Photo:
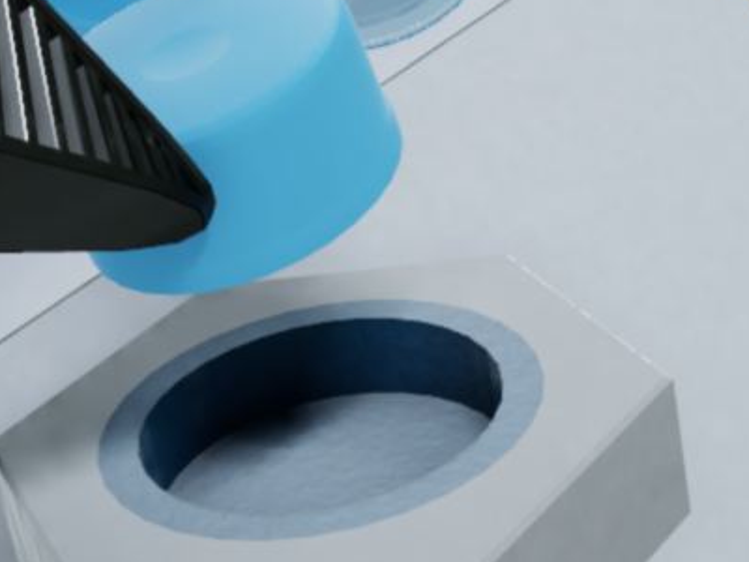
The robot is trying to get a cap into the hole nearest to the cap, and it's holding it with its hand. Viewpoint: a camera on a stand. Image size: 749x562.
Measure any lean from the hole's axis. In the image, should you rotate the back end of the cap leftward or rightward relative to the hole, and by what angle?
Rightward, 9.6°
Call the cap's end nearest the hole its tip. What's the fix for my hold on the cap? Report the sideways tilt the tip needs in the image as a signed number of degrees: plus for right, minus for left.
-9.6°
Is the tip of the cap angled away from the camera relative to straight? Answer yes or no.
yes
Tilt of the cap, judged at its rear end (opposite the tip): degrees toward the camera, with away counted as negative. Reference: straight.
8.6°
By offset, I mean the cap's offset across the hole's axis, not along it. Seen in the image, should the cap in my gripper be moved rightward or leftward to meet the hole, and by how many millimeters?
Rightward, 2.9 mm
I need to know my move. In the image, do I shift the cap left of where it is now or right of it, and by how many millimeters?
Right of it, 2.9 mm
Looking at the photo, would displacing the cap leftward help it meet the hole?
No
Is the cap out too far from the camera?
Yes
